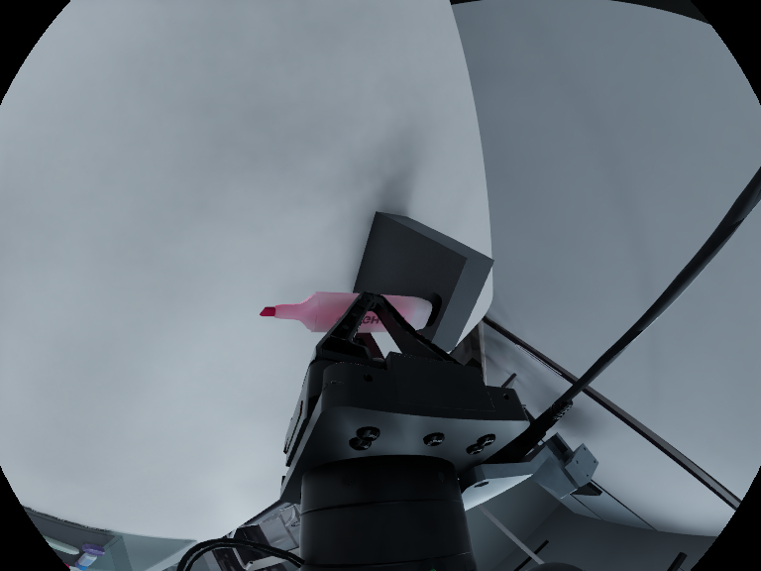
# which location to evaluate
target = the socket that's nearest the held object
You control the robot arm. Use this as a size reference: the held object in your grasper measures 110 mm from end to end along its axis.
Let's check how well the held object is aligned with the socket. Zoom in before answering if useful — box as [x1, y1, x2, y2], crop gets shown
[260, 230, 460, 430]
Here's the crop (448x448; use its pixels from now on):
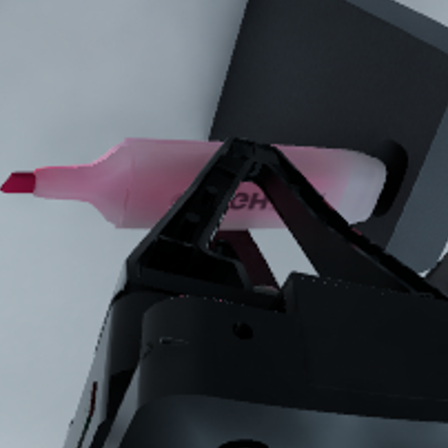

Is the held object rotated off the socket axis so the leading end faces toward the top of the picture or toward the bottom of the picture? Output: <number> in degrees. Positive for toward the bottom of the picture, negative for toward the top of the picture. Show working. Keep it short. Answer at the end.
Leading end at (370, 189)
50 mm back along its center line: (228, 187)
If it were straight, that would be at (245, 211)
The difference has a component of 26.4 px toward the top of the picture
At about 3.82 px/mm, that's 26.4 / 3.82 = 6.9 mm
Its back end leans asin(6.9 / 50) = 8° that way, so its leading end points toward the bottom of the picture
Final answer: 8

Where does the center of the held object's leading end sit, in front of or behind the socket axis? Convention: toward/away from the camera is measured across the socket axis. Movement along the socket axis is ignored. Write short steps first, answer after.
Leading end at (370, 189), socket at (382, 177)
Gap along the axis ≈ 9.2 mm
Pushed straight in, it lands at (388, 186)
Its miss has a component of 5.1 px toward the viewer
Scale that way ≈ 2.41 px/mm
Offset = 5.1 / 2.41 = 2.1 mm
Final answer: In front

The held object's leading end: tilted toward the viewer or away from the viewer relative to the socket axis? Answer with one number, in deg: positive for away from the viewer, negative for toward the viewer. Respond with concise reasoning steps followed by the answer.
If it were straight, the held object would be seen about 40° from end-on
It's seen about 49° from end-on
Its back end leans 49 - 40 = 9° away from the viewer, so its leading end points toward the viewer
Final answer: -9

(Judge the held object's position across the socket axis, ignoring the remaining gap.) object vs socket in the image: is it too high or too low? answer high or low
low

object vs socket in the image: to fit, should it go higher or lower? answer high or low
high
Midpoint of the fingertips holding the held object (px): (239, 189)
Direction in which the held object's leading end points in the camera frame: [0.84, 0.07, 0.53]
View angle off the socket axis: 39°
